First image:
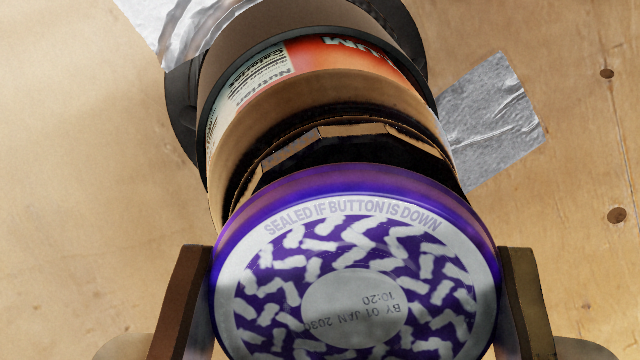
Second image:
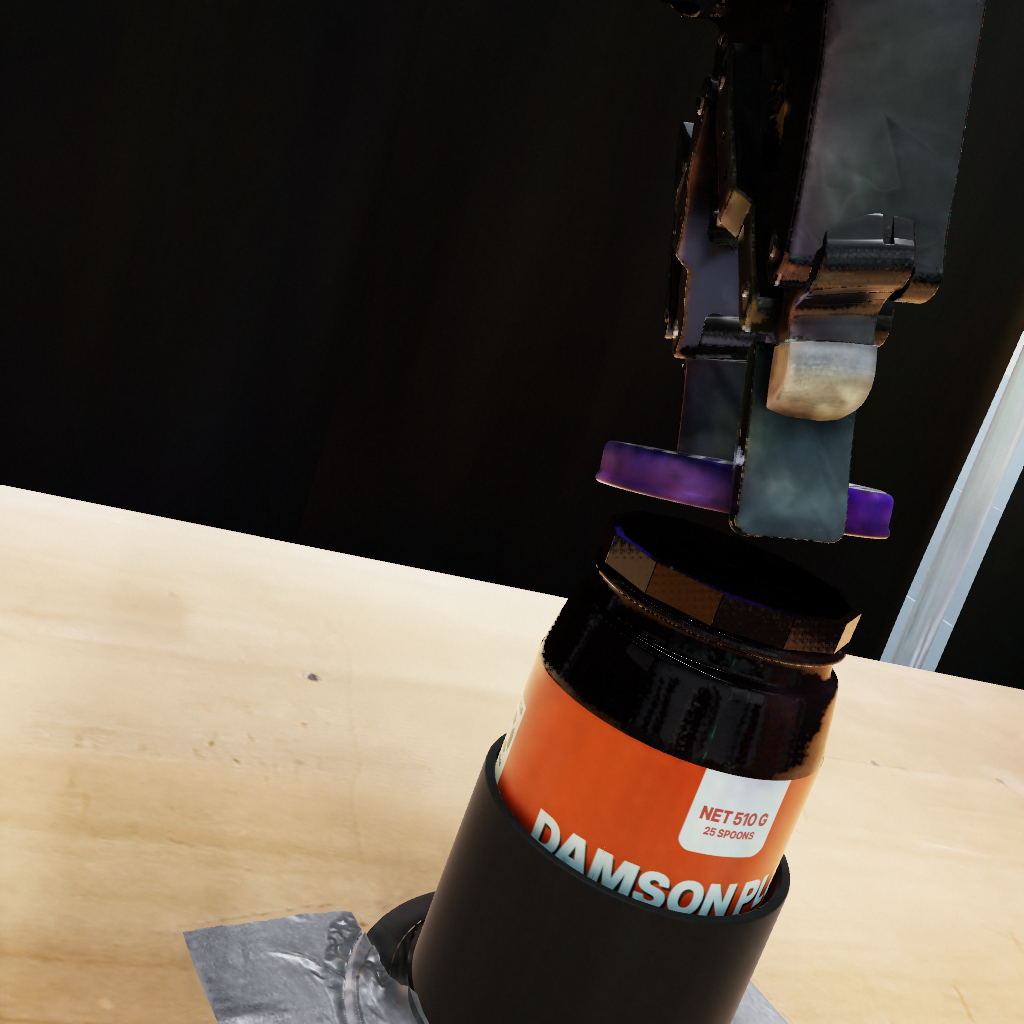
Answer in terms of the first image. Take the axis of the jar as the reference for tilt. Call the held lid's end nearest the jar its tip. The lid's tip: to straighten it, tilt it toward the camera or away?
Away, by 4°.
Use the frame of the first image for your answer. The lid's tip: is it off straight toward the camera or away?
Toward, by 4°.
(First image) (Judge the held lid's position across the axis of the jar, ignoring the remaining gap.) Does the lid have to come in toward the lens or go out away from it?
in
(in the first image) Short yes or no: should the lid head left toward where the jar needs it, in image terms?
No
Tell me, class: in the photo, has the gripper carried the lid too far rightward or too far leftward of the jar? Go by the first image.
It has carried it too far leftward.
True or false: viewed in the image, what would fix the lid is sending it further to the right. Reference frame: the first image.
True
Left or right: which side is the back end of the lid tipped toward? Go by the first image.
Left
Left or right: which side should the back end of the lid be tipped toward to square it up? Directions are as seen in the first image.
Right
